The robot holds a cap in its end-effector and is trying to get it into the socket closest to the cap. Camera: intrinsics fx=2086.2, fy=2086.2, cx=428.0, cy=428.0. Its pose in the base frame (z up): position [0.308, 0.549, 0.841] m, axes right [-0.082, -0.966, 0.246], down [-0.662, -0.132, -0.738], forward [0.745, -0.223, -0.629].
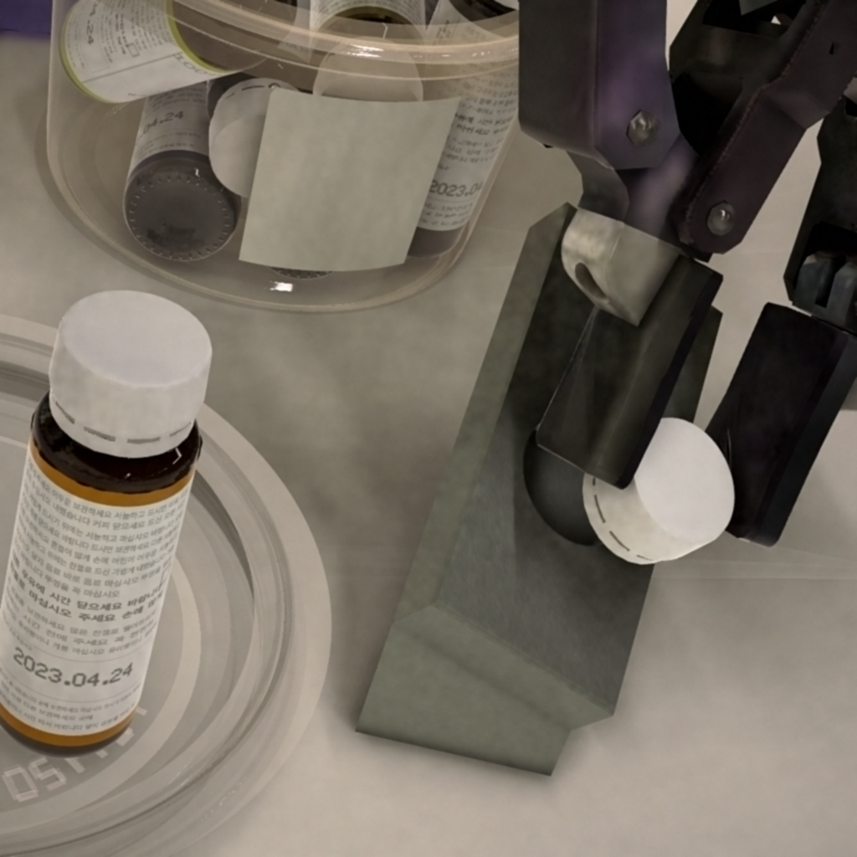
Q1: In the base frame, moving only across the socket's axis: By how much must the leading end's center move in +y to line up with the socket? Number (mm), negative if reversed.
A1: 2.8
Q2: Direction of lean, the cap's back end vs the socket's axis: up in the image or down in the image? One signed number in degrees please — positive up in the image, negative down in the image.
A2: 0
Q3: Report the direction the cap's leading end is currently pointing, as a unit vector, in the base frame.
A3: [0.41, 0.32, -0.85]
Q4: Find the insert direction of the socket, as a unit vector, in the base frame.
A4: [0.41, 0.31, -0.86]
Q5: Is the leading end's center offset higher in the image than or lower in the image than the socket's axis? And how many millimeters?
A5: 7.5 mm lower
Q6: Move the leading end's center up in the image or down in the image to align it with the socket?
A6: Up
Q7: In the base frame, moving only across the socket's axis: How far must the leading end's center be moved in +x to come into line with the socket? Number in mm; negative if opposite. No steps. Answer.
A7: 5.9
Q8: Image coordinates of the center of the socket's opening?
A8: (578, 479)
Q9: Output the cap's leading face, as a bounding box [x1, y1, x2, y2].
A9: [581, 444, 680, 564]
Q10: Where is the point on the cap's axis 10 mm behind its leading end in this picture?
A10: (671, 486)
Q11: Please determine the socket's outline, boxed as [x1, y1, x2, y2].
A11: [522, 414, 633, 545]
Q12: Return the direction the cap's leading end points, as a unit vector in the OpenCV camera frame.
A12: [-0.55, 0.31, 0.77]
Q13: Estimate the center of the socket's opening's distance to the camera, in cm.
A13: 35.3 cm
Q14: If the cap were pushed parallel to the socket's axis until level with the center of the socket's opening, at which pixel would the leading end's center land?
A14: (593, 522)
